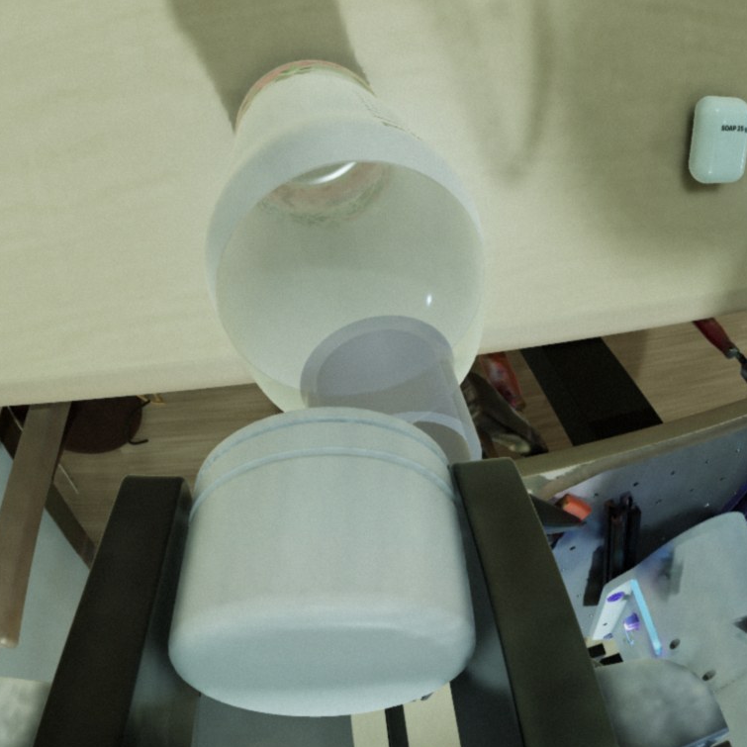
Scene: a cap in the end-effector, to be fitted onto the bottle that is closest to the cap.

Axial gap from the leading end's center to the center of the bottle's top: 8 mm
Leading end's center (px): (323, 499)
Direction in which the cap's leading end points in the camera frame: [0.02, -0.51, 0.86]
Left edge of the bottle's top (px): (312, 490)
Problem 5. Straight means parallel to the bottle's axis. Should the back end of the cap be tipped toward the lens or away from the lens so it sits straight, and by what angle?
Away from the lens, 3°
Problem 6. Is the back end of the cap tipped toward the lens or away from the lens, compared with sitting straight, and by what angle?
Toward the lens, 3°
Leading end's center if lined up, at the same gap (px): (409, 521)
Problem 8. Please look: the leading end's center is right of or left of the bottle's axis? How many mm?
Left, 10 mm
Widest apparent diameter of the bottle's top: 173 px
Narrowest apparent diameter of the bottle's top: 107 px
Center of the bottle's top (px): (398, 475)
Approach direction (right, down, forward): [-0.04, -0.55, 0.84]
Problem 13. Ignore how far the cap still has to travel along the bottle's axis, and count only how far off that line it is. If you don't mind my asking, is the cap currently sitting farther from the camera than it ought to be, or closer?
closer
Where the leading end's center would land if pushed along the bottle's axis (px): (318, 449)
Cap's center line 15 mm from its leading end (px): (326, 606)
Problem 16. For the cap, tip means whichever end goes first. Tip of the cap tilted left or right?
Right
